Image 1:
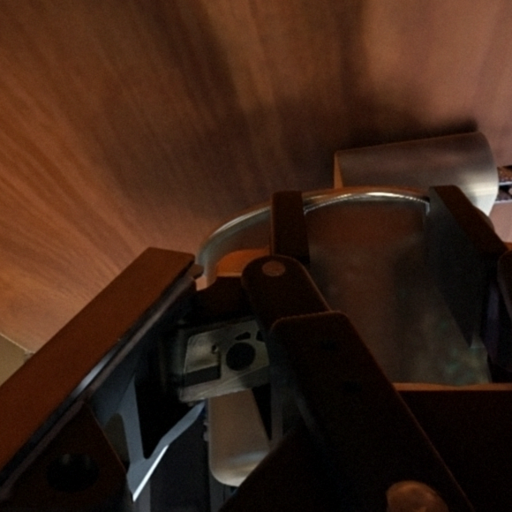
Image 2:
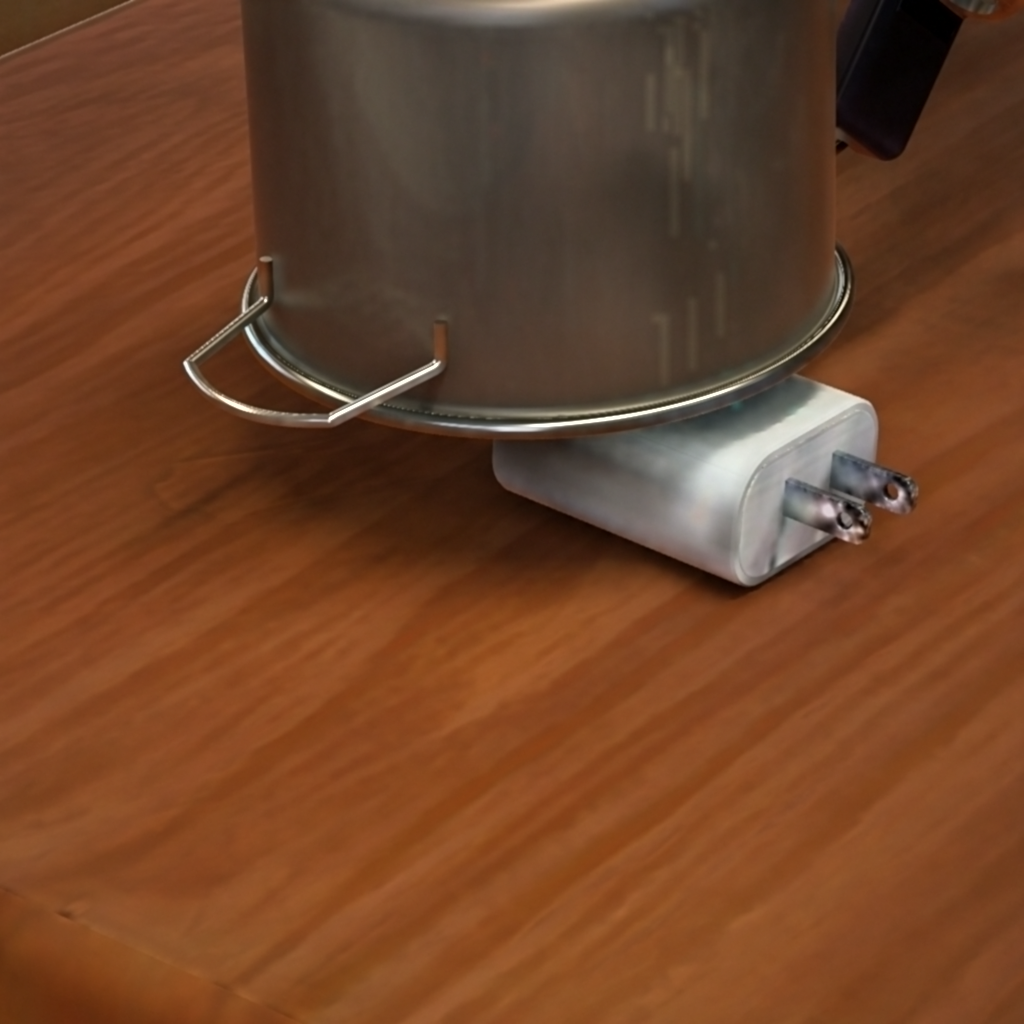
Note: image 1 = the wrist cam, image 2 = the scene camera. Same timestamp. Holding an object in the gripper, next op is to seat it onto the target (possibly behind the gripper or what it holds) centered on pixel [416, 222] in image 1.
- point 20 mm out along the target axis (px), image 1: (431, 278)
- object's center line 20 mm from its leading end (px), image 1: (347, 311)
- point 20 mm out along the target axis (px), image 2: (697, 261)
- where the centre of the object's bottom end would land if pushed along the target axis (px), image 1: (337, 236)
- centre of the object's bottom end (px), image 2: (547, 300)
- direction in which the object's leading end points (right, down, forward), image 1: [-0.02, -0.88, 0.48]

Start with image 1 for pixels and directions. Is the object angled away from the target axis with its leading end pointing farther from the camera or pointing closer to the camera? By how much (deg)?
closer, 2.8 deg
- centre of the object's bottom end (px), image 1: (340, 252)

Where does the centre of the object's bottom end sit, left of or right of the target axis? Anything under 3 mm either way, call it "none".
left

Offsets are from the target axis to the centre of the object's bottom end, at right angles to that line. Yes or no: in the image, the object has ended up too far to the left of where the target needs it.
Yes
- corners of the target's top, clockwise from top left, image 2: (509, 362), (625, 303), (870, 394), (758, 459)
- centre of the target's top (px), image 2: (689, 378)
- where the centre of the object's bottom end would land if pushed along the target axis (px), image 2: (545, 334)
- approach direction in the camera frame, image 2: [-0.05, 0.88, 0.47]
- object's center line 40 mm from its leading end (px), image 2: (539, 64)

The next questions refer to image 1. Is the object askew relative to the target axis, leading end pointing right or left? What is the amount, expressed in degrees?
right, 3.7 deg

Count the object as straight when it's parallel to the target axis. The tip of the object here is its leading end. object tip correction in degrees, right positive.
-3.7

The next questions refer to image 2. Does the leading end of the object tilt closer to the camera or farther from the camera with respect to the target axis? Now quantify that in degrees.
farther, 0.8 deg
